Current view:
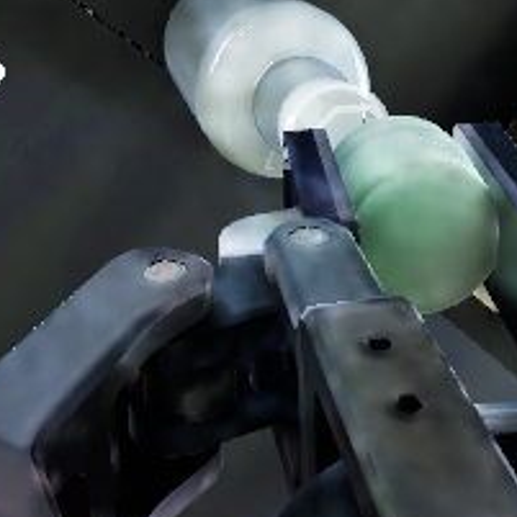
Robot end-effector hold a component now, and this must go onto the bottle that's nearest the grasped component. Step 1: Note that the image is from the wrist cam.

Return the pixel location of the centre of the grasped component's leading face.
[394, 184]

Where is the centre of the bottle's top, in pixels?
[353, 151]

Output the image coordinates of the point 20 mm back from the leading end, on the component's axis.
[423, 241]

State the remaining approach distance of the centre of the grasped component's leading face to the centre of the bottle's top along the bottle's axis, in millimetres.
32.8 mm

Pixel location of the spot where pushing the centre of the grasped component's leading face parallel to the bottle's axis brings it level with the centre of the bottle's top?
[341, 137]

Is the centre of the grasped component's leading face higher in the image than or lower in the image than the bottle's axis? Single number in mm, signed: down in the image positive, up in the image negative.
-3.0

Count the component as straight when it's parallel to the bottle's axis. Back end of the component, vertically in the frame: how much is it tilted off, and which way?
8°, down

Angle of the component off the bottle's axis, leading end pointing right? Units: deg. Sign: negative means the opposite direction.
7

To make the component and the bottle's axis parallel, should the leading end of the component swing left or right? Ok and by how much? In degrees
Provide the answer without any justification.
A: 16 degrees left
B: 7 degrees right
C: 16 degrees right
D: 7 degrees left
D
